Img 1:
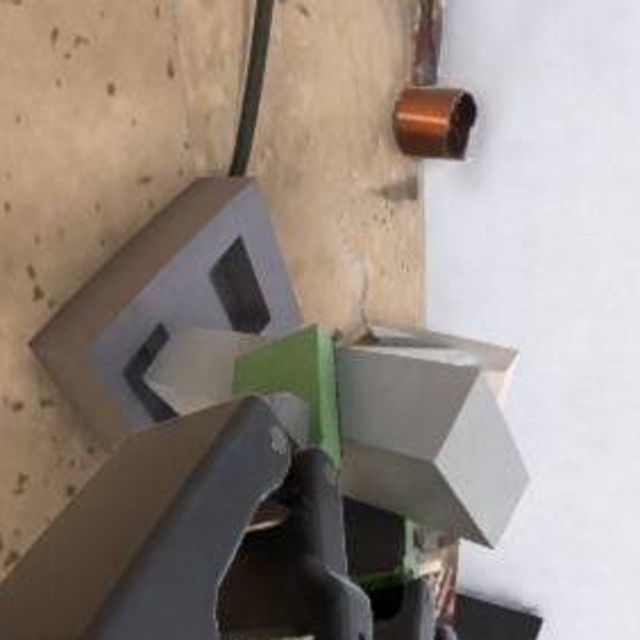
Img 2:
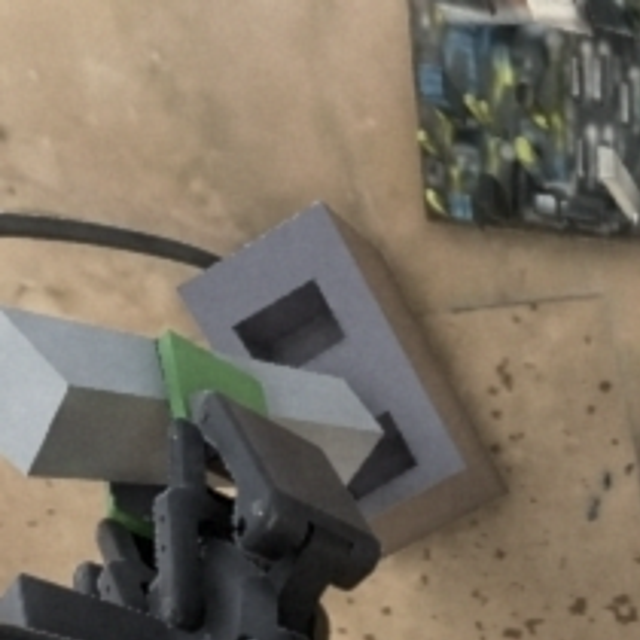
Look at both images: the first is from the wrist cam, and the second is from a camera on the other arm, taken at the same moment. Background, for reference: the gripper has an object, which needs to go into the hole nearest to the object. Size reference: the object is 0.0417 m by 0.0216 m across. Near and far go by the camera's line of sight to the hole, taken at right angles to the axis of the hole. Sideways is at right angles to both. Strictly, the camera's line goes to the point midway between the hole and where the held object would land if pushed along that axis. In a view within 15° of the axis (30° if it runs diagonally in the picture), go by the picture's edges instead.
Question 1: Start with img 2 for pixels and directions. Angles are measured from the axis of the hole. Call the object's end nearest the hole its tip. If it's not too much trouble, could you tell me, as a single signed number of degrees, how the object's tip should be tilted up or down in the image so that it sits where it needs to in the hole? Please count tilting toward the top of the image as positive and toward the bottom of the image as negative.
-17°
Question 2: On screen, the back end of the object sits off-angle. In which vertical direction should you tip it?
Up
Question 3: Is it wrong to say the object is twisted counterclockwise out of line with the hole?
No
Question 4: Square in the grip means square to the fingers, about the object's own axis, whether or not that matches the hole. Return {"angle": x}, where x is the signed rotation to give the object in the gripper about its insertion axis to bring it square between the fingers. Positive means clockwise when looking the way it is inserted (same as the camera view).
{"angle": 3}
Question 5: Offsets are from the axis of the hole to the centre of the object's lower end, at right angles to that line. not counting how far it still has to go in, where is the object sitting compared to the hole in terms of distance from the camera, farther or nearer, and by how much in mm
farther, 2.0 mm
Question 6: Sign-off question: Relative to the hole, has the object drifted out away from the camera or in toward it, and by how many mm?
Out away from the camera, 2.0 mm
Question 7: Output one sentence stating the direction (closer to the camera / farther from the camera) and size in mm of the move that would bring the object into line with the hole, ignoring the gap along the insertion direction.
Move it 2.0 mm closer to the camera.
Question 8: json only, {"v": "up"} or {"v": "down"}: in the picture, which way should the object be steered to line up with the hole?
{"v": "down"}
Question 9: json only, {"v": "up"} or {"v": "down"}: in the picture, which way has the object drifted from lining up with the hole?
{"v": "up"}
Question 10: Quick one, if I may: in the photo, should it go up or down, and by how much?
Down, 3.1 mm
